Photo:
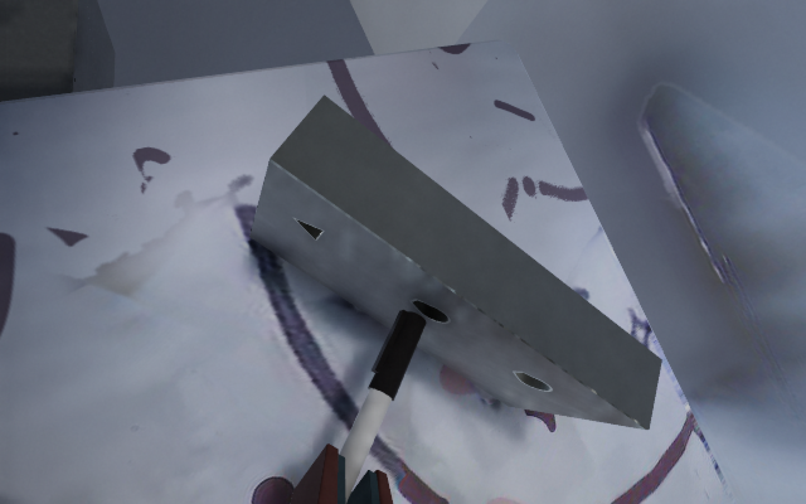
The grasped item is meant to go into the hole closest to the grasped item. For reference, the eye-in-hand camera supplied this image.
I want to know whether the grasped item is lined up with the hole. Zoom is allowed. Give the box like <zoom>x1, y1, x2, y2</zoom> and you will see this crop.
<zoom>330, 240, 510, 420</zoom>
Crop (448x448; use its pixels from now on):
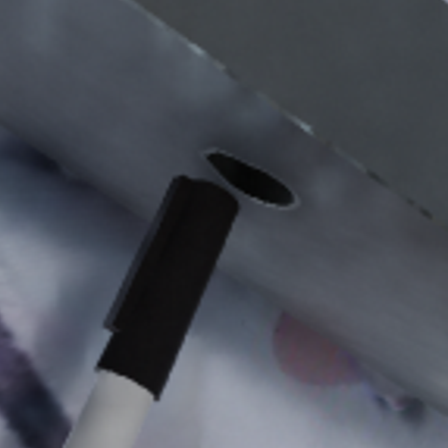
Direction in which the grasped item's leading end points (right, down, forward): [0.41, -0.77, 0.49]
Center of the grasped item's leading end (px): (209, 189)
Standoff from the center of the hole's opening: 6 mm
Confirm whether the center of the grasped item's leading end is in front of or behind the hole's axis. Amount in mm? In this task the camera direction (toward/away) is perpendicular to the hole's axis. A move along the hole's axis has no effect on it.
In front, 2 mm
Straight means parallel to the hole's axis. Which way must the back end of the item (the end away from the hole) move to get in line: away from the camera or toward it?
Away from the camera
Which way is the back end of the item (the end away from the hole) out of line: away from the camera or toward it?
Toward it
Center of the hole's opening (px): (249, 180)
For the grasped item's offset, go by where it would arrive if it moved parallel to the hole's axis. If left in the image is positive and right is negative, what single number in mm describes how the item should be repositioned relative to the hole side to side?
-5 mm
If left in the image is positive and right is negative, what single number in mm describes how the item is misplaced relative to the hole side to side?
+5 mm
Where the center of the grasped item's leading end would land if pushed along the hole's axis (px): (223, 161)
